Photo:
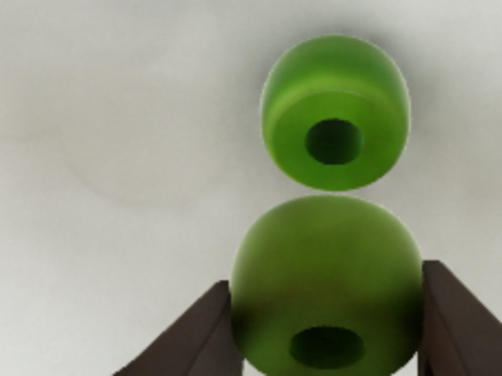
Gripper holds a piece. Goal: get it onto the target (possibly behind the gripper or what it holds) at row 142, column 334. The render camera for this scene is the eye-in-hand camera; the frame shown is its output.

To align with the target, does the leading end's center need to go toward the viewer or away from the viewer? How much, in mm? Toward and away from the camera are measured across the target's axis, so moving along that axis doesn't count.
4.4 mm away
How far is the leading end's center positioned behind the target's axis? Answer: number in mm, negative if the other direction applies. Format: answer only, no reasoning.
-4.4
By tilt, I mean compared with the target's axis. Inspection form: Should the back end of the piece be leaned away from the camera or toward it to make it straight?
The back end should be leaned 5° toward the camera.
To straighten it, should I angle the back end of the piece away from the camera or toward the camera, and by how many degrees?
Toward the camera, 5 degrees
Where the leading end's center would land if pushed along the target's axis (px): (332, 123)
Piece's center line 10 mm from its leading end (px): (328, 299)
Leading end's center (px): (328, 246)
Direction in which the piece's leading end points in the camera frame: [0.04, -0.75, 0.66]
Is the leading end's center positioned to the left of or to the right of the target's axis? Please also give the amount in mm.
0.5 mm left
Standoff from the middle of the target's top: 31.4 mm
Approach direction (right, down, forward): [0.05, -0.69, 0.72]
